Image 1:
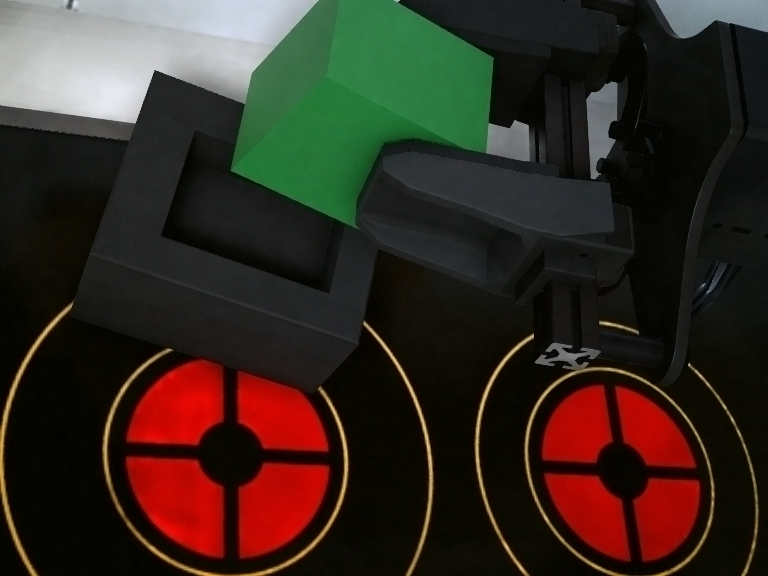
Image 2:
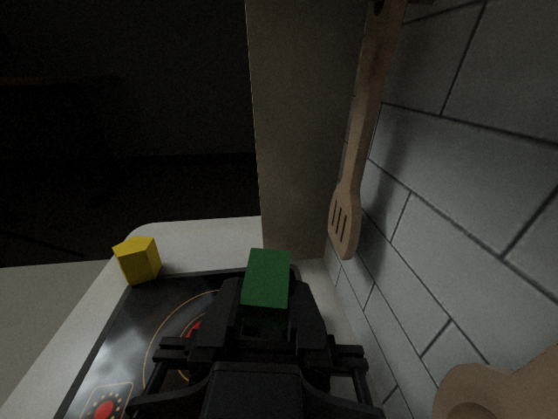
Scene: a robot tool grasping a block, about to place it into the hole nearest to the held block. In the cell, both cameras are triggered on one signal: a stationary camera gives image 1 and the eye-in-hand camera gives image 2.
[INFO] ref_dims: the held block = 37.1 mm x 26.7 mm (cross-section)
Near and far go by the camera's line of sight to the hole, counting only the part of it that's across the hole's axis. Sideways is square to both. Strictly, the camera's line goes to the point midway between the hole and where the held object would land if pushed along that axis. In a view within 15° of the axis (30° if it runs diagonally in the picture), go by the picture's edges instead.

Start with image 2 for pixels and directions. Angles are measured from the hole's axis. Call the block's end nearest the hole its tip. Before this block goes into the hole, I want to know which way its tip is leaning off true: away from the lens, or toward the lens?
Away from the lens

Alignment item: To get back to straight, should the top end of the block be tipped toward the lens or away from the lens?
The top end should be tipped 13° away from the lens.

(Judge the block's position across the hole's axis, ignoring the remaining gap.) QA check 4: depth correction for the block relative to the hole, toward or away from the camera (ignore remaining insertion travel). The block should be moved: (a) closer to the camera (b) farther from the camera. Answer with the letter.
b

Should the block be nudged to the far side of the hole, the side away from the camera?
Yes

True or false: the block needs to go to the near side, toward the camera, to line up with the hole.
False

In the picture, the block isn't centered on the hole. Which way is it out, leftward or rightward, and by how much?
Rightward, 2 mm

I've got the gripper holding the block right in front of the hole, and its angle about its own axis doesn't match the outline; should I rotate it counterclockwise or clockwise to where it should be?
Rotate it 3° clockwise.

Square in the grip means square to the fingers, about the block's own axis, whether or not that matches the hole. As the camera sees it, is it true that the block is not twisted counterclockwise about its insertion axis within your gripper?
Yes
